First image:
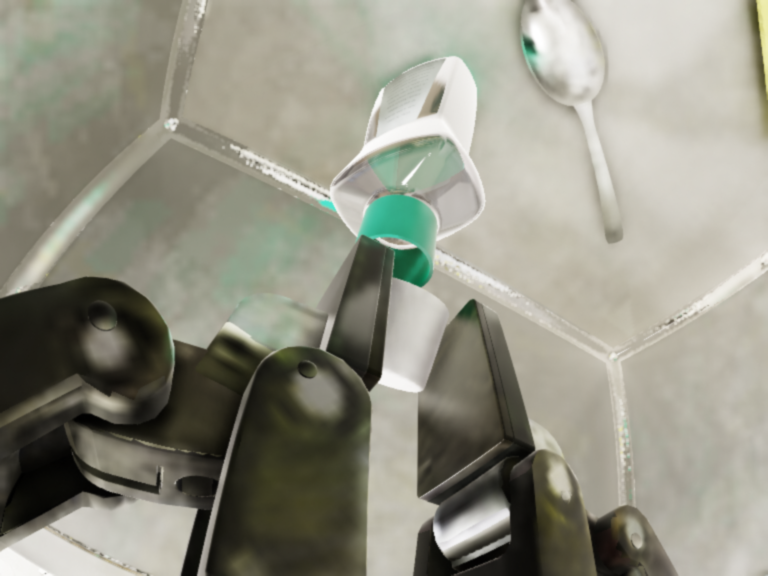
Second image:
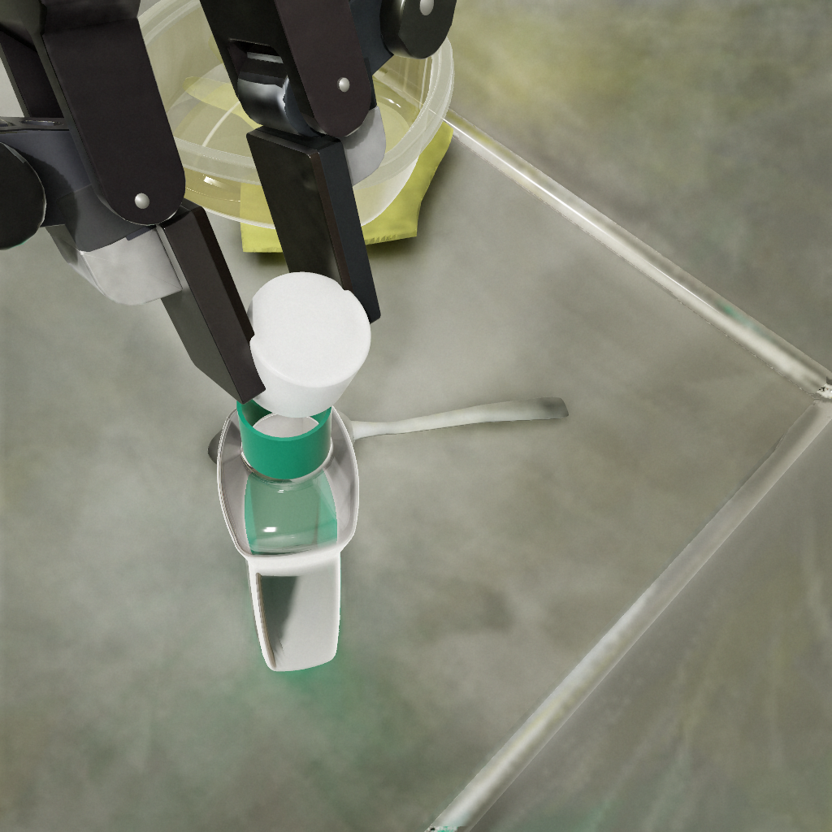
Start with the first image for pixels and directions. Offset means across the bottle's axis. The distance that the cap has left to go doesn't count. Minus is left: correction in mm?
-3 mm

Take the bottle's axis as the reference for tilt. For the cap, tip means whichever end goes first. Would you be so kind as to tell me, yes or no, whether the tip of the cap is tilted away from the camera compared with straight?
No

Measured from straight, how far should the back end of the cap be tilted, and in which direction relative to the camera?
19°, toward the camera

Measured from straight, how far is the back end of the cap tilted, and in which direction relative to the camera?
19°, away from the camera

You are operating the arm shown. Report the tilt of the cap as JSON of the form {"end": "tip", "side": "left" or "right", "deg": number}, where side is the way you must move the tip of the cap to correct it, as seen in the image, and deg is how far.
{"end": "tip", "side": "left", "deg": 9}

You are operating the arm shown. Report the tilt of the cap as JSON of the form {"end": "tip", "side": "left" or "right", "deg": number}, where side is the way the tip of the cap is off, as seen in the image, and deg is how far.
{"end": "tip", "side": "right", "deg": 9}

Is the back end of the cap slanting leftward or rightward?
It slants leftward.
